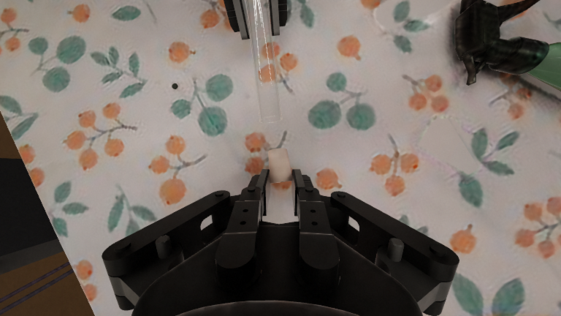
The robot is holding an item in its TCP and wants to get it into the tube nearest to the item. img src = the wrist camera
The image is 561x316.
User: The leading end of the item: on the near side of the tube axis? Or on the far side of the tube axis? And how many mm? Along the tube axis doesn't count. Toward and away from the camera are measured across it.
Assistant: Can't tell exactly from this view: probably between 3 mm to the near side and 11 mm to the far side. I'd look again from closer, or from another side.
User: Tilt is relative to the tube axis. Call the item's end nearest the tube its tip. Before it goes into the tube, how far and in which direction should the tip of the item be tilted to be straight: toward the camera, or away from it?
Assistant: 4.6° toward the camera
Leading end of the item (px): [277, 150]
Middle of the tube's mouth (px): [271, 120]
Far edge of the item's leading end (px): [277, 151]
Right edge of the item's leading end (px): [287, 148]
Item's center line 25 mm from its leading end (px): [281, 179]
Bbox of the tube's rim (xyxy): [261, 117, 280, 123]
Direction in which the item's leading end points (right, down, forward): [-0.12, -0.98, 0.14]
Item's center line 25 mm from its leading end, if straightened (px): [281, 179]
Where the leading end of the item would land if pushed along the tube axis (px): [274, 120]
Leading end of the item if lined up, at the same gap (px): [274, 150]
